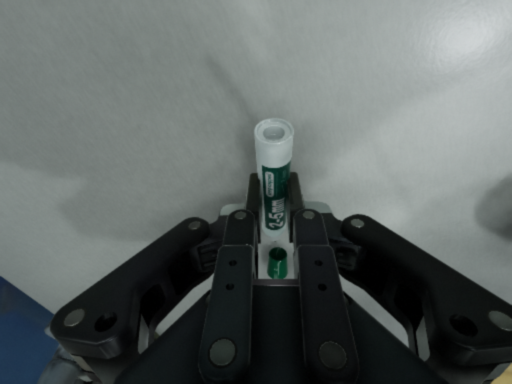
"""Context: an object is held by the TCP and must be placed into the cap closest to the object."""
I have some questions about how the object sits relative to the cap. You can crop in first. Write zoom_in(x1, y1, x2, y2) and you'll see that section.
zoom_in(220, 190, 320, 290)
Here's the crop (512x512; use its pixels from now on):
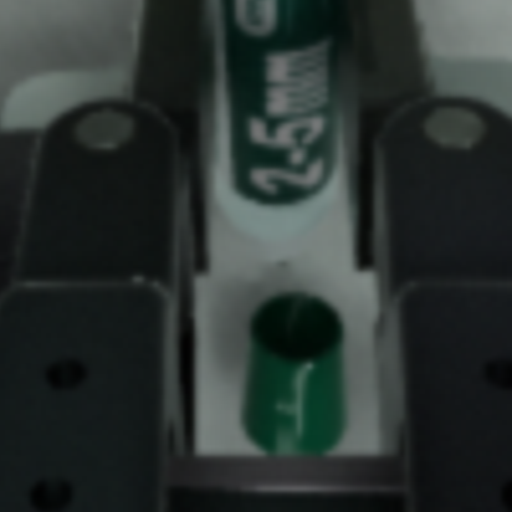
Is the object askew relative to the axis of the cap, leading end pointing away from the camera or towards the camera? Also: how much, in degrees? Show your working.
If it were straight, the object would be seen about 44° from end-on
It's seen about 26° from end-on
Its rear end leans 44 - 26 = 18° towards the camera, so its leading end points away from the camera
Final answer: Away, 18°
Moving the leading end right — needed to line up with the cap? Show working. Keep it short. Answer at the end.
Leading end at (281,253), cap at (296,327)
Gap along the axis ≈ 17.1 mm
Pushed straight in, it lands at (280,327)
Its miss has a component of 16.6 px left
Scale that way ≈ 6.09 px/mm
Offset = 16.6 / 6.09 = 2.7 mm
Final answer: Yes
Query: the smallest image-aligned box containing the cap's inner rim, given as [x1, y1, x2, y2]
[256, 296, 337, 359]
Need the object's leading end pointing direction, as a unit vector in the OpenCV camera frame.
[0.06, 0.59, 0.81]
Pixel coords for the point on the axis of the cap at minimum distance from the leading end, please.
(299,253)
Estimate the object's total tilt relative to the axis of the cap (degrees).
18°
